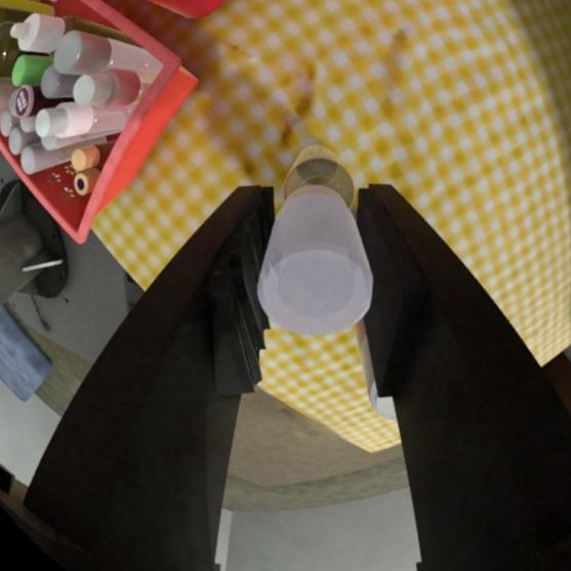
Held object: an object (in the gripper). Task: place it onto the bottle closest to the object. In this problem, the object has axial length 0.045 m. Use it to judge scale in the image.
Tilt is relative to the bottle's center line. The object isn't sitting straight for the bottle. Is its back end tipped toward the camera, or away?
Away

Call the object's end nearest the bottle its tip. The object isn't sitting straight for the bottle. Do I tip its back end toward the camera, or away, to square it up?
Toward

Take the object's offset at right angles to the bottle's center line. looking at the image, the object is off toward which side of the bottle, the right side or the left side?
the left side

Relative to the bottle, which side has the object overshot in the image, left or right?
Left

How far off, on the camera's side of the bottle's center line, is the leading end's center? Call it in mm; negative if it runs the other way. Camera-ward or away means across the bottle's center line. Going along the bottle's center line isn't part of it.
-2.5

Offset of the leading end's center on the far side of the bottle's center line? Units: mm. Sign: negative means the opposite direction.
2.5
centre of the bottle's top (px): (319, 198)
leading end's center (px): (314, 217)
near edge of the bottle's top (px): (318, 176)
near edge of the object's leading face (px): (312, 184)
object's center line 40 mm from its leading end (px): (315, 284)
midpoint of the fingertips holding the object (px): (315, 232)
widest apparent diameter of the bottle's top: 46 px
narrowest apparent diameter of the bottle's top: 44 px
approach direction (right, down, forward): [-0.02, -0.43, 0.90]
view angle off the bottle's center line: 15°

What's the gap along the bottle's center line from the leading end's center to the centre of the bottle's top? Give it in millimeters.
Unclear when looking along the axis: about 11 to 23 mm. A side view would settle it.
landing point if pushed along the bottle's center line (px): (314, 205)
